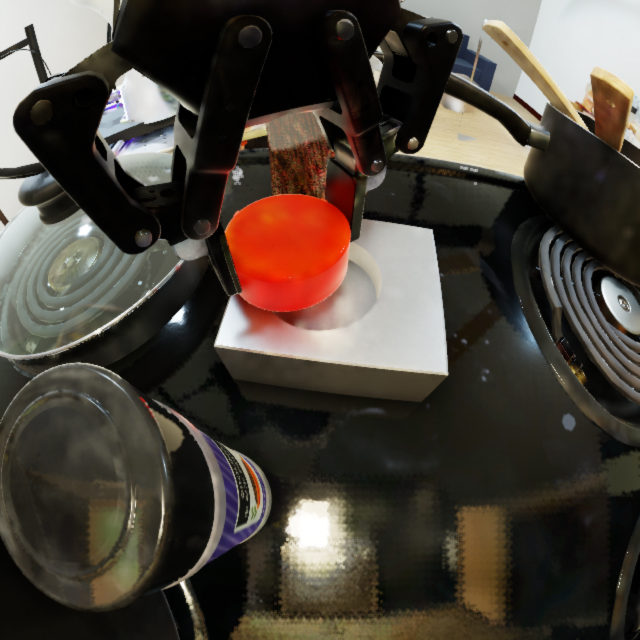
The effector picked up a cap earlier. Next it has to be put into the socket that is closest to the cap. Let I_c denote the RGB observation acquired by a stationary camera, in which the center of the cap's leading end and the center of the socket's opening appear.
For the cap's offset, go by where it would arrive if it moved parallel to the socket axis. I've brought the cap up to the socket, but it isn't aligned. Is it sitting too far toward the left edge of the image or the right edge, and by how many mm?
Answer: The left edge, 15.1 mm

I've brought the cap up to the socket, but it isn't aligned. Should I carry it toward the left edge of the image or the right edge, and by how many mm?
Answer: The right edge, 15.1 mm

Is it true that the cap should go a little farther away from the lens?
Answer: No

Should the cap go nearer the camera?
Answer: Yes
